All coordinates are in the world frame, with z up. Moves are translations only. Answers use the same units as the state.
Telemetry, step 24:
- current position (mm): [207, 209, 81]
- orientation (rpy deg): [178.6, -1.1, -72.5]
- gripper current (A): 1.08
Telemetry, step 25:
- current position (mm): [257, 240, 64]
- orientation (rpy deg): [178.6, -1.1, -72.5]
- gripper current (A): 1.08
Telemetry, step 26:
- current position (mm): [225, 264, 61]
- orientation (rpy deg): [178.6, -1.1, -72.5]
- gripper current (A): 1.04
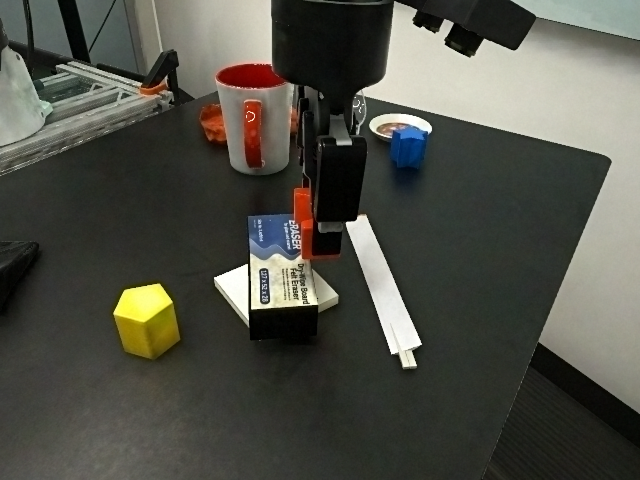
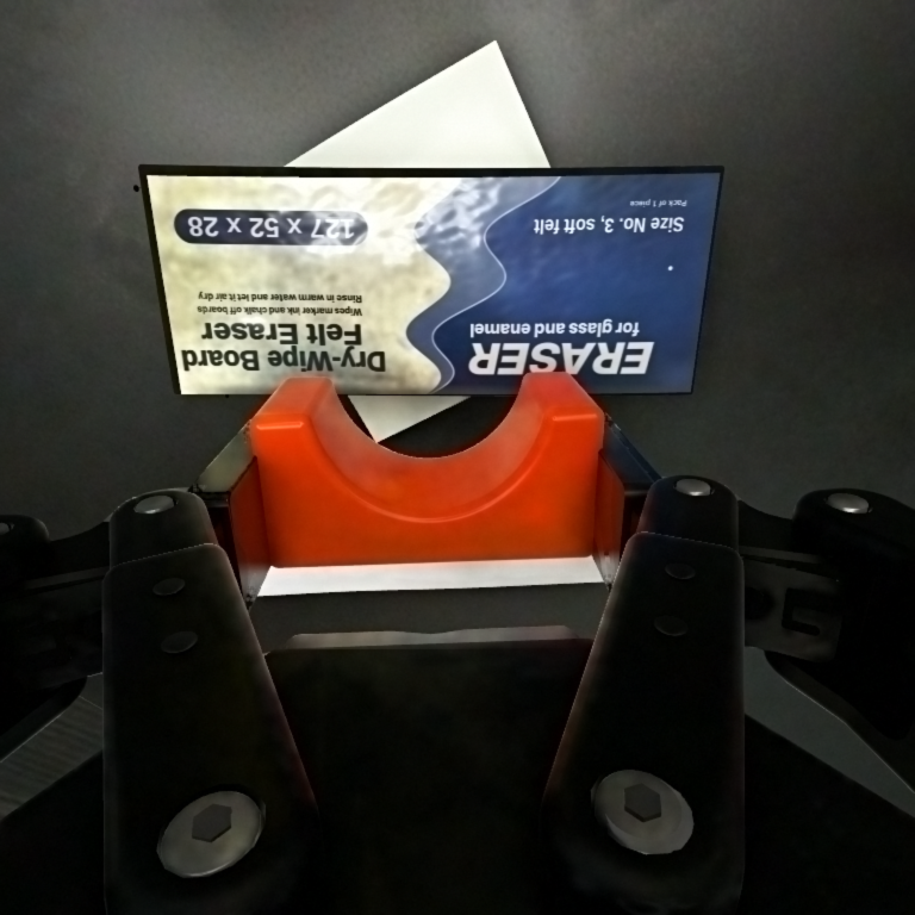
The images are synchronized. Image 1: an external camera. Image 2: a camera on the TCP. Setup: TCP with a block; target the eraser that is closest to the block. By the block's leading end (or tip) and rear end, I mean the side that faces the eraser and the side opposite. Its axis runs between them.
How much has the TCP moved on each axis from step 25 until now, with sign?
[-32, 24, -3]

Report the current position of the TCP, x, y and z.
[225, 264, 61]
